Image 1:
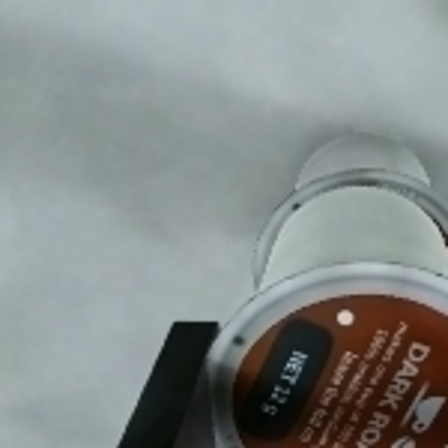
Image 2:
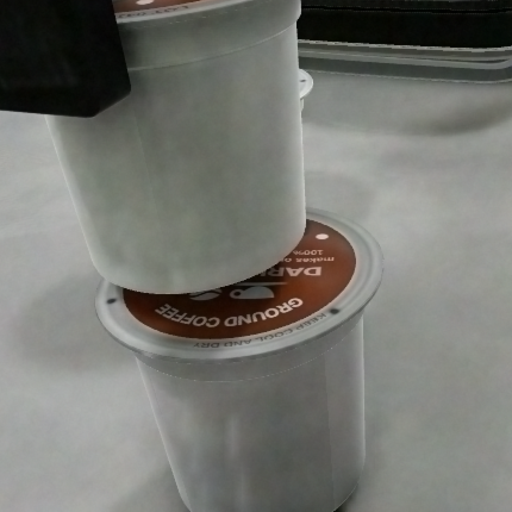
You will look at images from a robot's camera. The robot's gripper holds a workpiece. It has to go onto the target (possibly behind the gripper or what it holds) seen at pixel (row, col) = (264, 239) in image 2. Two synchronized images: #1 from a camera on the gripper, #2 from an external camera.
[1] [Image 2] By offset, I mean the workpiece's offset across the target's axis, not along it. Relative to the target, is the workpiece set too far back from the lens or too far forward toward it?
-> Too far back from the lens, 2.2 mm.
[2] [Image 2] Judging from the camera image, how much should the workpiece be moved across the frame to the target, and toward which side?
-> 5.8 mm toward the right
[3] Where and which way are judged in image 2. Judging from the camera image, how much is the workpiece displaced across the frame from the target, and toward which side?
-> 5.8 mm toward the left
